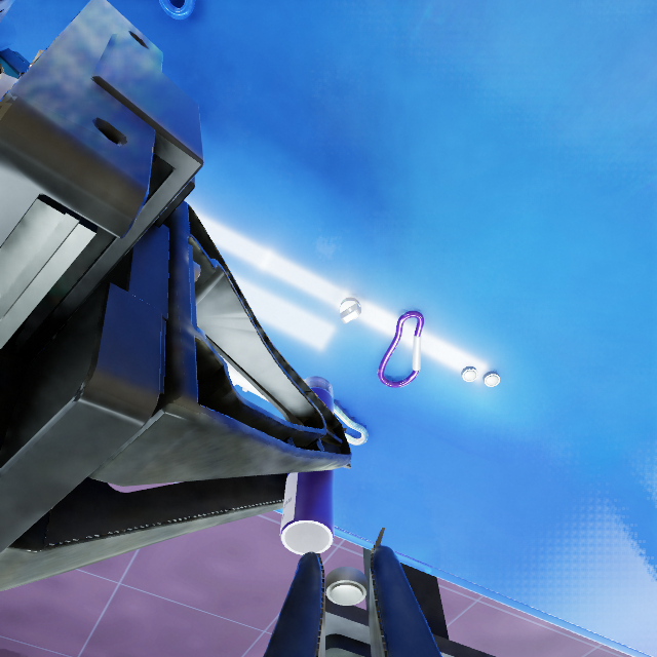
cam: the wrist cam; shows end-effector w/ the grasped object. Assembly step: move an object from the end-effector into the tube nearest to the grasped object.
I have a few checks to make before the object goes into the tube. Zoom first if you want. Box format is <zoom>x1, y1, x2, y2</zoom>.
<zoom>260, 440, 460, 640</zoom>
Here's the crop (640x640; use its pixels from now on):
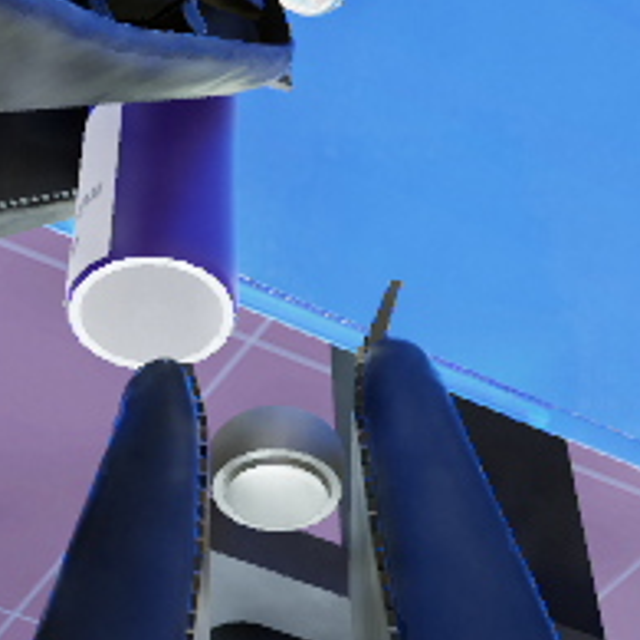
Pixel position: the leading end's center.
(276, 446)
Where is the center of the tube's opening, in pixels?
(151, 313)
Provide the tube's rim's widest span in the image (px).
144 px
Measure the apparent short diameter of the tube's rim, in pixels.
97 px
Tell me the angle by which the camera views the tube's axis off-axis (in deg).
52.3°
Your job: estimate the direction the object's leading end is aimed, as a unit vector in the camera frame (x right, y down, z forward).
[0.02, -0.46, 0.89]
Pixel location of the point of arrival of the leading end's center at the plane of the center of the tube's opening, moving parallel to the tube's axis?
(273, 283)
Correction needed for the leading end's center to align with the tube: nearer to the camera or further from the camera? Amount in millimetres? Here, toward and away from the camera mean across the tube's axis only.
further, 4 mm
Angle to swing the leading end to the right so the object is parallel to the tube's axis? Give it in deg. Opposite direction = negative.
-0.2
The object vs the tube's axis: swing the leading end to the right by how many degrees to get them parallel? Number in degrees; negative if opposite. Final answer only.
-0.2
